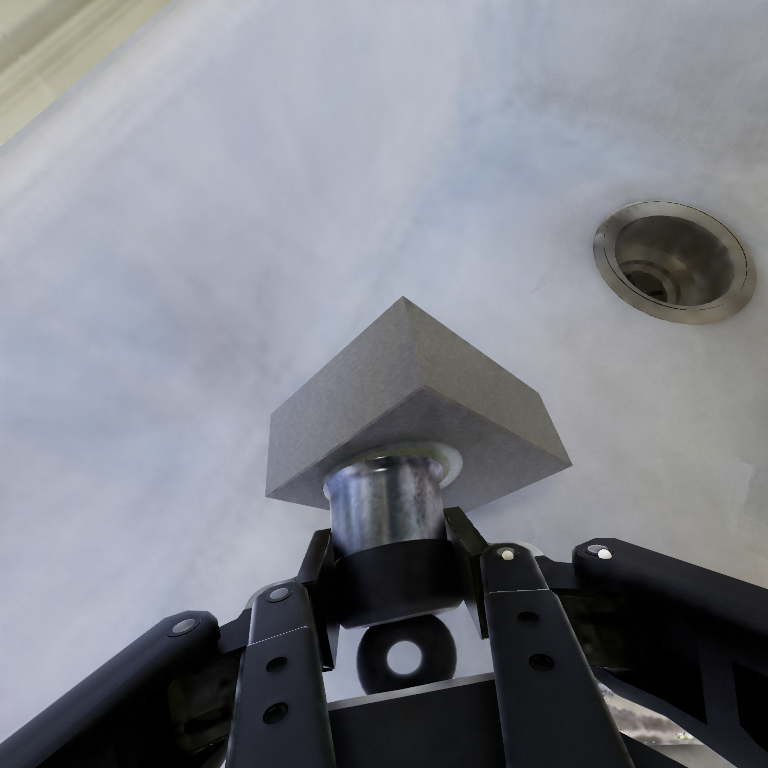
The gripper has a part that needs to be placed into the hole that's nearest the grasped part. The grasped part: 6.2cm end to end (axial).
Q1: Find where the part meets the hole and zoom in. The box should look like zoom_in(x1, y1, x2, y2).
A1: zoom_in(200, 378, 590, 768)
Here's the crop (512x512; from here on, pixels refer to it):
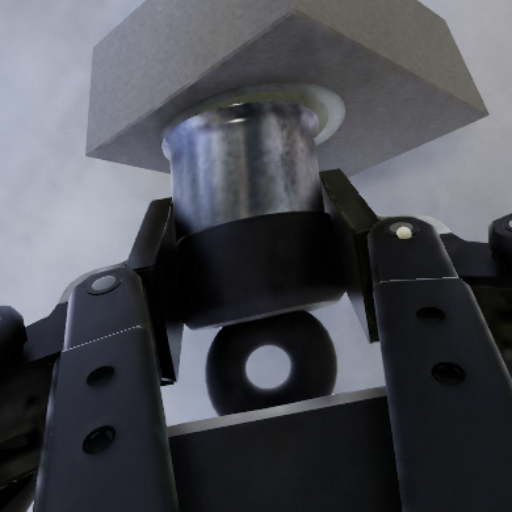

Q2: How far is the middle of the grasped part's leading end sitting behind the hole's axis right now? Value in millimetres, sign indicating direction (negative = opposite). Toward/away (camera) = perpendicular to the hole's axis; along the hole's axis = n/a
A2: -5.7

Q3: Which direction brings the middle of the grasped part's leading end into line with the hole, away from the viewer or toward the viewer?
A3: Away

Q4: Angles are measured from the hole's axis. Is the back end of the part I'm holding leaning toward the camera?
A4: No.

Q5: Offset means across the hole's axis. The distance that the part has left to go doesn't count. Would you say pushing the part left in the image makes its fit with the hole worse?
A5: Yes

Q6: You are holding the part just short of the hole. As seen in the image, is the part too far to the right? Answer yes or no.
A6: No
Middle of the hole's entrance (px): [253, 131]
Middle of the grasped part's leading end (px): [240, 136]
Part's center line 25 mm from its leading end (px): [253, 236]
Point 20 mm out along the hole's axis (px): [264, 204]
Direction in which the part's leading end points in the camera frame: [-0.12, -0.81, 0.58]
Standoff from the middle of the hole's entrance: 3.5 mm
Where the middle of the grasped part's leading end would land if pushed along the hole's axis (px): [239, 124]
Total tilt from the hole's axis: 3.0°
